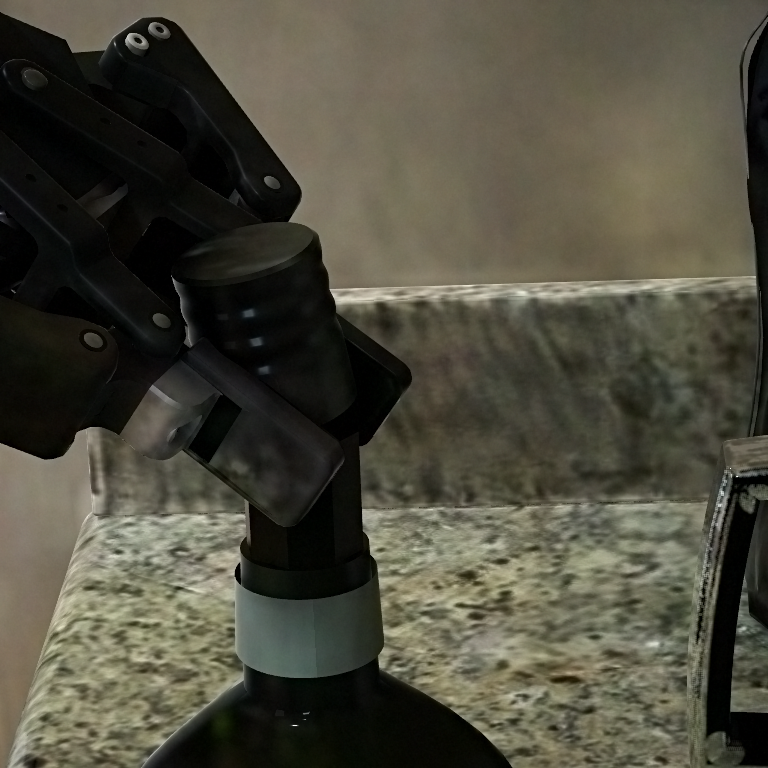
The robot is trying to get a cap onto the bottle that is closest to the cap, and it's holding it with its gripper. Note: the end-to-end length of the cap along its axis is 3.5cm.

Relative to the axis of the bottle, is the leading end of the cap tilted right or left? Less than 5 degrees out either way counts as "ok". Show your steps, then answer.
Leading end at (284, 407)
30 mm back along its center line: (250, 274)
If it were straight, that would be at (277, 268)
The difference has a component of 27.5 px left
At about 4.94 px/mm, that's 27.5 / 4.94 = 5.6 mm
Its top leans asin(5.6 / 30) = 11° that way, so its leading end points right
So: Right
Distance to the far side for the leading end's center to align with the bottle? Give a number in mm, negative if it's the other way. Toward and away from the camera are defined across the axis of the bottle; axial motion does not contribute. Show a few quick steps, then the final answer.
Leading end at (284, 407), bottle at (298, 428)
Gap along the axis ≈ 5.7 mm
Pushed straight on, it lands at (286, 432)
Its miss has a component of 3.4 px to the near side
Scale that way ≈ 1.73 px/mm
Offset = 3.4 / 1.73 = 2.0 mm
So: 2.0
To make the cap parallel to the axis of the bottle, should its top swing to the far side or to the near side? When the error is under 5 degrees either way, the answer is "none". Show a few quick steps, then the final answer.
If it were straight, the cap would be seen about 69° from end-on
It's seen about 67° from end-on
Its top leans 69 - 67 = 2° to the near side, so its leading end points to the far side
So: none
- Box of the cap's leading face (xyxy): [212, 374, 357, 441]
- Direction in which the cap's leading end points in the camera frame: [0.22, 0.90, 0.39]
